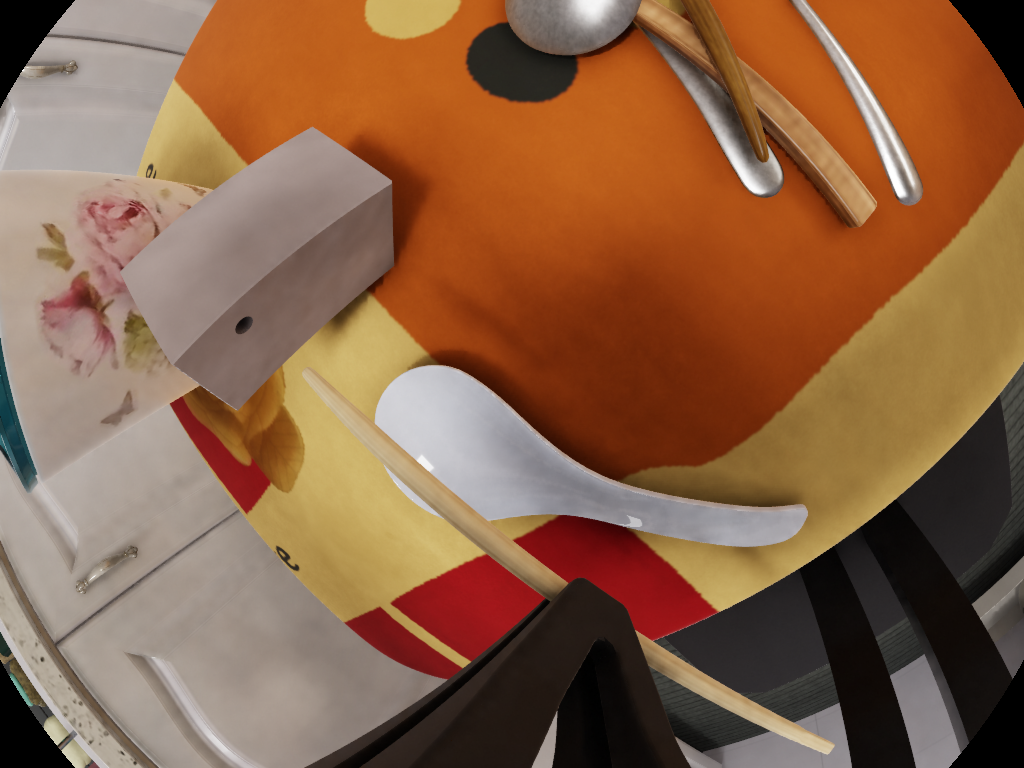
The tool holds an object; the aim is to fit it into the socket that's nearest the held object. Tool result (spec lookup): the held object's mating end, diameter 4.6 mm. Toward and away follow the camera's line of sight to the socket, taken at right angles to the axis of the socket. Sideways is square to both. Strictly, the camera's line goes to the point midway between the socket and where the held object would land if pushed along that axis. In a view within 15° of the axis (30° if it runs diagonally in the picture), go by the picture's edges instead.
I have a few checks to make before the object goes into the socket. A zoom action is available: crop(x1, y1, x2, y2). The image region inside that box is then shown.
crop(220, 240, 430, 450)
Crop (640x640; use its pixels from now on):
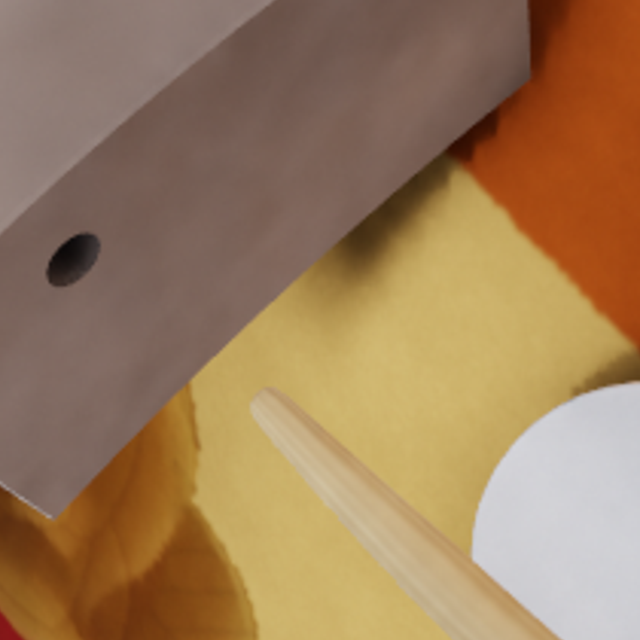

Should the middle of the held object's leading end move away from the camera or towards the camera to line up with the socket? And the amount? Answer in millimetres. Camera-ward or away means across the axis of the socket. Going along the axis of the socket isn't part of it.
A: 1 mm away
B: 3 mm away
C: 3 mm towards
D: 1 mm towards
B

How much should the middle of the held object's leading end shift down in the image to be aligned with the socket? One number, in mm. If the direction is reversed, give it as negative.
4

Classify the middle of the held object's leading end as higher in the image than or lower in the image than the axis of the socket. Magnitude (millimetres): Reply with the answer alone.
higher, 4 mm

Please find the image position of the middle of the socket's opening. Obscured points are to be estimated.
(73, 260)

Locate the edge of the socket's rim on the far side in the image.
(86, 274)

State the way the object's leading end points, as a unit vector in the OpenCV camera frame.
[-0.76, -0.65, 0.04]

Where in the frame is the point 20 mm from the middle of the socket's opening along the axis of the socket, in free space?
(221, 429)

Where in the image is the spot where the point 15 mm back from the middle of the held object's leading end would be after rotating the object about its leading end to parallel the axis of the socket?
(404, 543)

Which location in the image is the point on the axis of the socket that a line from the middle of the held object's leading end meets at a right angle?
(236, 445)

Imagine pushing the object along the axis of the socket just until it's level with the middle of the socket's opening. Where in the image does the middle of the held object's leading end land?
(94, 212)

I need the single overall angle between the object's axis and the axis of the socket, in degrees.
0.1°
